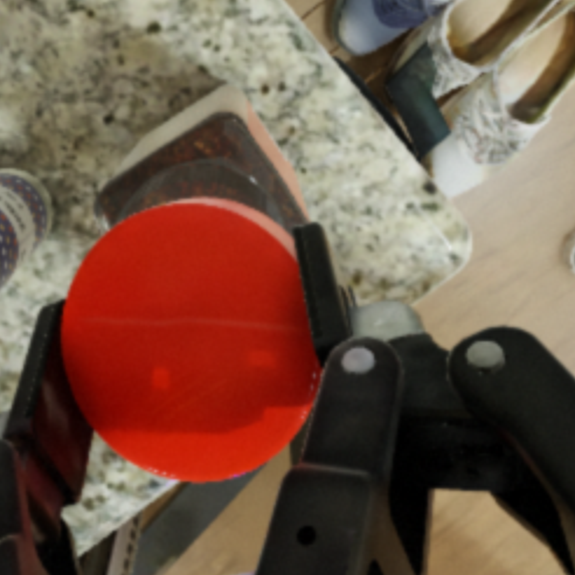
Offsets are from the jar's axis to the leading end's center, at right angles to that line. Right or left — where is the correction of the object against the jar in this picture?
Left
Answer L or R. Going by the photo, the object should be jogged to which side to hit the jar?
L
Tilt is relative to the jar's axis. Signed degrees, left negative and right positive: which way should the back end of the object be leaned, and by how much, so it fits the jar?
+10°
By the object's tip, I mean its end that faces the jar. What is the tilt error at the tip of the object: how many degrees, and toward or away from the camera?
12° away from the camera
